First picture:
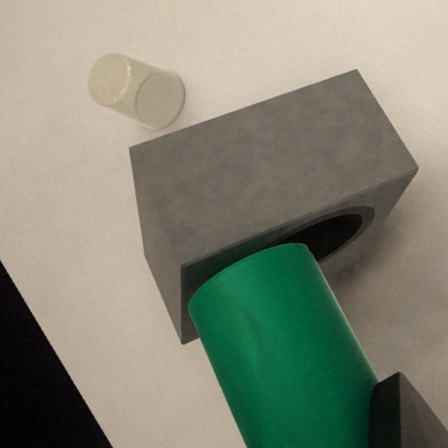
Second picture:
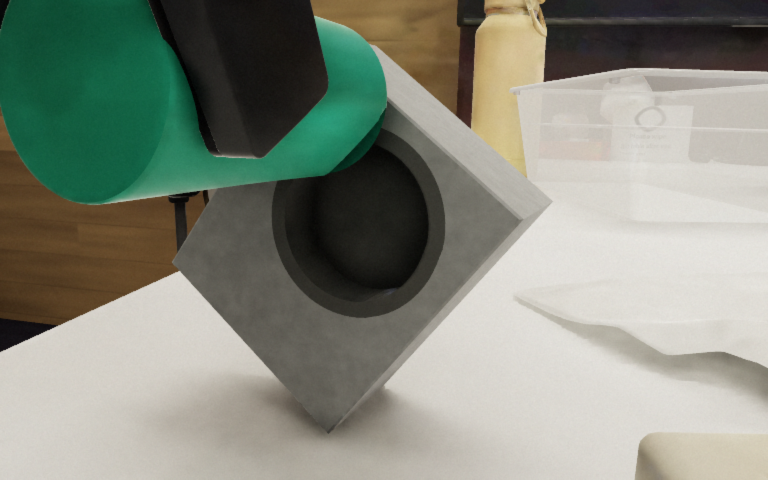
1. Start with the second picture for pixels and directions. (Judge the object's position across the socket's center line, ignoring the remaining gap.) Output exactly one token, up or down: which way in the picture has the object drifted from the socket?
up
